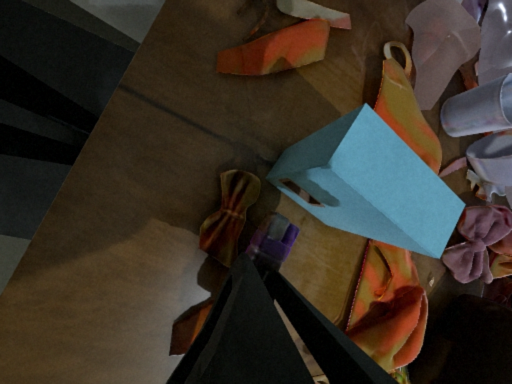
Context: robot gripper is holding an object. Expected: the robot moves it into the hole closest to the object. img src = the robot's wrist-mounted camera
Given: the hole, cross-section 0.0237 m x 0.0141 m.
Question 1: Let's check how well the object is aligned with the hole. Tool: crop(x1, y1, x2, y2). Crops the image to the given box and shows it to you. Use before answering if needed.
crop(210, 140, 360, 290)
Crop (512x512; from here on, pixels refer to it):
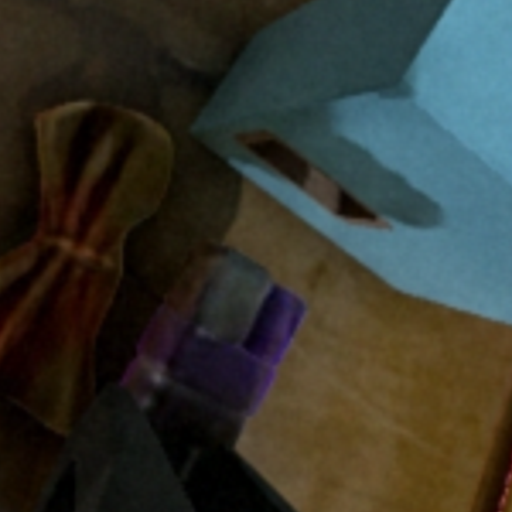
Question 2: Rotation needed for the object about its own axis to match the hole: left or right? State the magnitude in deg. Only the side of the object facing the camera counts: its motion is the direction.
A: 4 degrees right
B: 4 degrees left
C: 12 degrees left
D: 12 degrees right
C
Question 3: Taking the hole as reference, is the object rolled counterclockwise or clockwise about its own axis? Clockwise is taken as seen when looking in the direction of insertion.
clockwise
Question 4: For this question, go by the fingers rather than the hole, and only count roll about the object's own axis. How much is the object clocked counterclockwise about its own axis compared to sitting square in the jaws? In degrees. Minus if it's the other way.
-11
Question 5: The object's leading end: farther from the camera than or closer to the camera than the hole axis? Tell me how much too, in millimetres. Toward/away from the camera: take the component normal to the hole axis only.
Unclear from this view: probably between 0.0 mm and 10.0 mm farther. A closer look or another angle would help.
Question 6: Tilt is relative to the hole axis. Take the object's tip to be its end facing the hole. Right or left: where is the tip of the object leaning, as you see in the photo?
left
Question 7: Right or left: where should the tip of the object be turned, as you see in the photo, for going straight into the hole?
right
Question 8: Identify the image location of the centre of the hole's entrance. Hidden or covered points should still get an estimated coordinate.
(310, 181)
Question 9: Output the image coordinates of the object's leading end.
(255, 265)
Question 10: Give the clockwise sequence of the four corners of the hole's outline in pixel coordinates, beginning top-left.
(243, 143), (276, 139), (382, 222), (337, 216)
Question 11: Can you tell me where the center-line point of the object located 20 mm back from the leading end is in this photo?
(201, 366)
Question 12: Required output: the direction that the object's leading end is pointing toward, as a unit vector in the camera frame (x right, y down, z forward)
[0.49, -0.86, 0.14]
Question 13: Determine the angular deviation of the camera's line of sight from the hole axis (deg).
75
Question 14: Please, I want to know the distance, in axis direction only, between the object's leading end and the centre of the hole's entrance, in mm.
17.2
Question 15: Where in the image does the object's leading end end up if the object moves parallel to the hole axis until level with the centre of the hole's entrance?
(306, 185)
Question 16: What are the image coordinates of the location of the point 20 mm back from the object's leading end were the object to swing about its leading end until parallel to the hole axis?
(194, 361)
